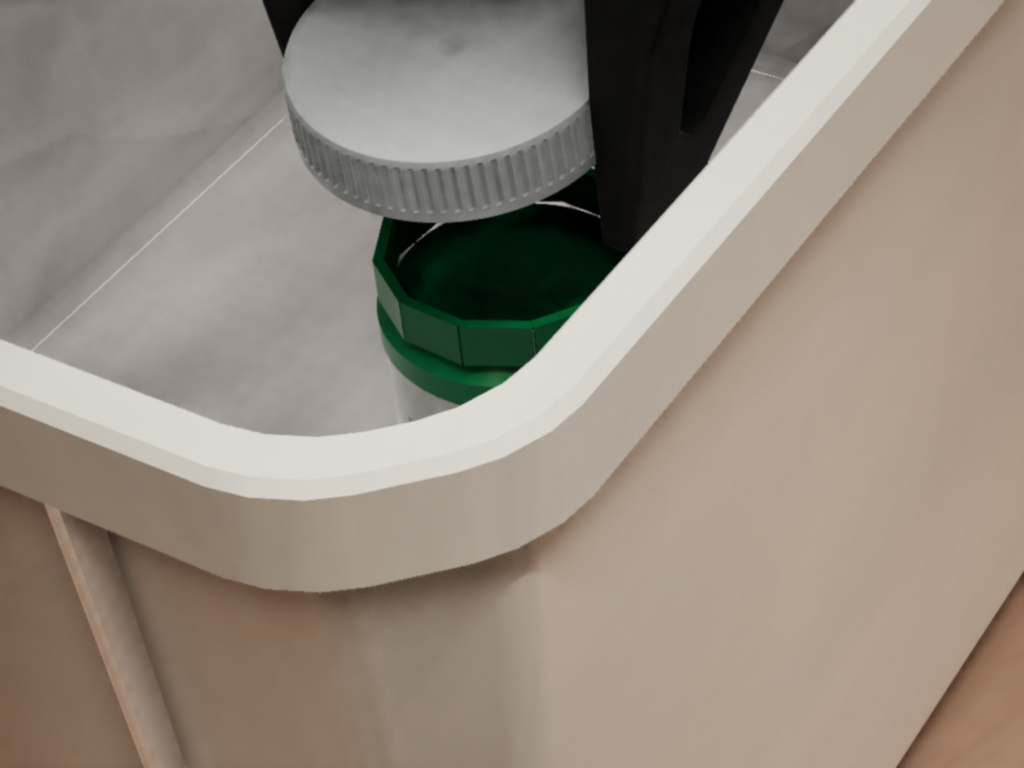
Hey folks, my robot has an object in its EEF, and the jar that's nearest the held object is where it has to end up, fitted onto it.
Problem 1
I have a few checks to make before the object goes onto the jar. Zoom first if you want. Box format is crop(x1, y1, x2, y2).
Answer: crop(170, 0, 740, 570)
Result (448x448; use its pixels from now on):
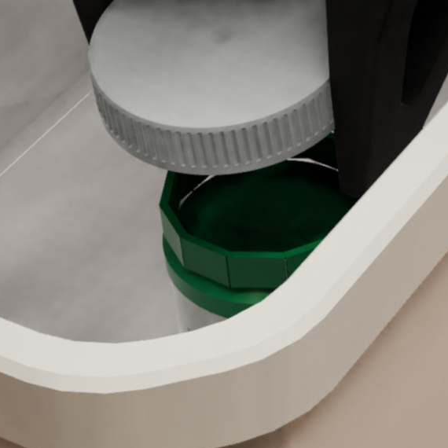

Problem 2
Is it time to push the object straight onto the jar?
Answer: Not yet. Swing the object's top 3 degrees right and 6 degrees farther from the camera, pivoting on its bottom. Shift the object 4 mm right. Then guide it straight on.
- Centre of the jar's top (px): (268, 188)
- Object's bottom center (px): (229, 80)
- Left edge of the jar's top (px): (158, 200)
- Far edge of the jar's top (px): (261, 123)
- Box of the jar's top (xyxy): [160, 123, 377, 258]
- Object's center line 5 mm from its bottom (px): (224, 55)
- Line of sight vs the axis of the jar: 52 degrees
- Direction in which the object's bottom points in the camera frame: [0.13, 0.67, 0.73]

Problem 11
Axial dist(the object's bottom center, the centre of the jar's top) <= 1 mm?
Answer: No
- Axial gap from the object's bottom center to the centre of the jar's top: 21 mm
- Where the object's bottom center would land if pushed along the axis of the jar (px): (242, 190)
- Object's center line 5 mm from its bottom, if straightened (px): (226, 53)
